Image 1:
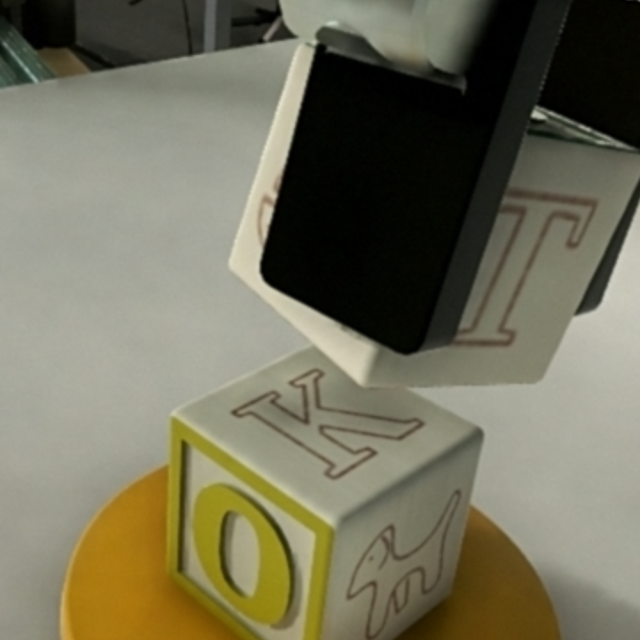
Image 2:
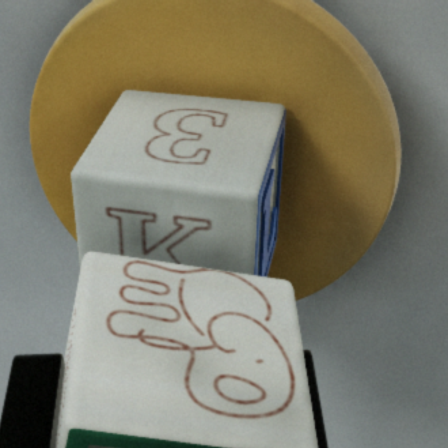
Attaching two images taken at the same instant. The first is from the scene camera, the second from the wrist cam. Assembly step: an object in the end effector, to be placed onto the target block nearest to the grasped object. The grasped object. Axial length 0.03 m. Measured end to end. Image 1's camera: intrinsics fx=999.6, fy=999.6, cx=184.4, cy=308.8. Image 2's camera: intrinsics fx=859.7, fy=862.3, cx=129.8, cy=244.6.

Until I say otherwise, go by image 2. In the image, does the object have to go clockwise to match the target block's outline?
No.
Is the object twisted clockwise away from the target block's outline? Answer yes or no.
Yes
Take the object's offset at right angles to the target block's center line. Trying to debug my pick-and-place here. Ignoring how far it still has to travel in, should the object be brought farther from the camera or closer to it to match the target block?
Closer
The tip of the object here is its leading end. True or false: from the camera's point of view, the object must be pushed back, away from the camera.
False
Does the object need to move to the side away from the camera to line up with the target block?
No
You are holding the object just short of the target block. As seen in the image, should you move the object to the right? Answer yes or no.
No
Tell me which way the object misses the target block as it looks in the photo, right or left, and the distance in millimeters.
Right, 5 millimeters
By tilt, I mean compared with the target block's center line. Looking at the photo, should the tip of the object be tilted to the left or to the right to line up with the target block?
To the right.
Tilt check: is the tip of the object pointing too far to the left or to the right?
left
